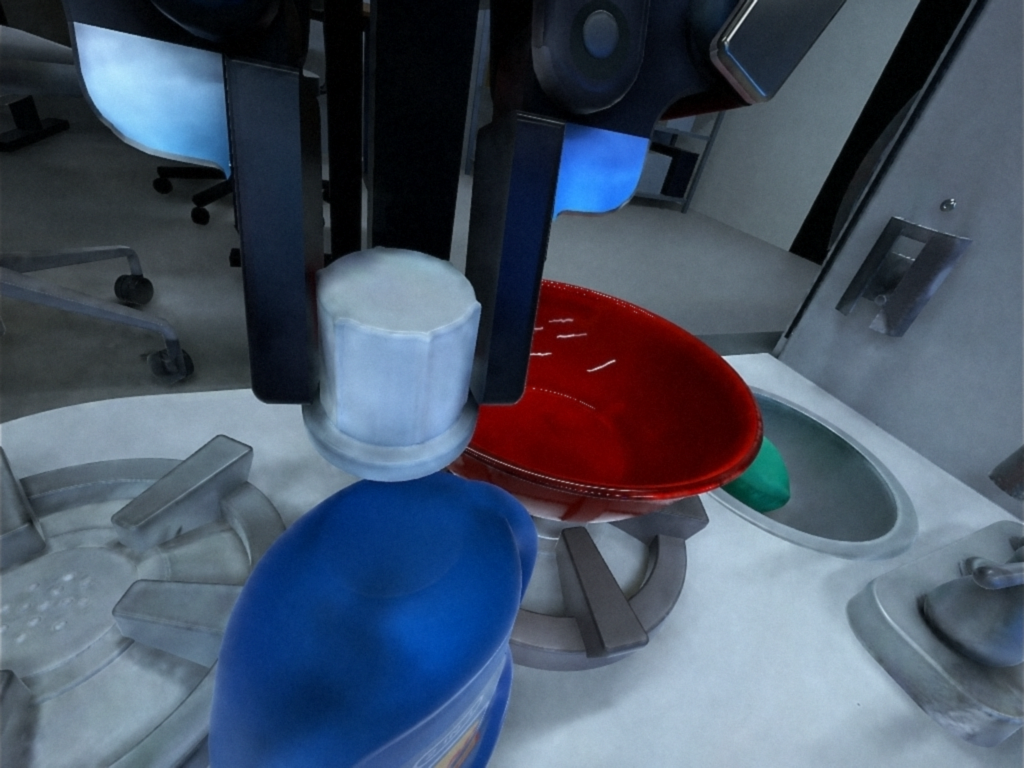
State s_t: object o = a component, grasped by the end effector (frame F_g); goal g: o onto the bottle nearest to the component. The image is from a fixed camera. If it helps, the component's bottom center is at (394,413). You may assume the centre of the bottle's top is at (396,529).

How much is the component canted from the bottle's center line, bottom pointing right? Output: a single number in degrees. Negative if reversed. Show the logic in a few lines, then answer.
Bottom at (394,413)
20 mm back along its center line: (399,311)
If it were straight, that would be at (401,297)
The difference has a component of 0.7 px left
At about 7.83 px/mm, that's 0.7 / 7.83 = 0.1 mm
Its rear end leans asin(0.1 / 20) = 0° that way
Answer: 0

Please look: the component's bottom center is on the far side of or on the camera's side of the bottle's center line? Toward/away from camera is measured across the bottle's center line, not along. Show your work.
Bottom at (394,413), bottle at (396,529)
Gap along the axis ≈ 17.8 mm
Pushed straight on, it lands at (389,490)
Its miss has a component of 39.6 px away from the camera
Scale that way ≈ 4.61 px/mm
Offset = 39.6 / 4.61 = 8.6 mm
Answer: far side

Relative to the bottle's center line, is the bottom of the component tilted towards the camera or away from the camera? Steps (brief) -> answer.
Bottom at (394,413)
20 mm back along its center line: (399,311)
If it were straight, that would be at (401,297)
The difference has a component of 11.7 px towards the camera
At about 3.3 px/mm, that's 11.7 / 3.3 = 3.5 mm
Its rear end leans asin(3.5 / 20) = 10° that way, so its bottom points away from the camera
Answer: away
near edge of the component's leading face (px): (388,484)
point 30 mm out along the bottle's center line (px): (407,381)
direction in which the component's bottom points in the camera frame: [-0.21, 0.70, 0.68]
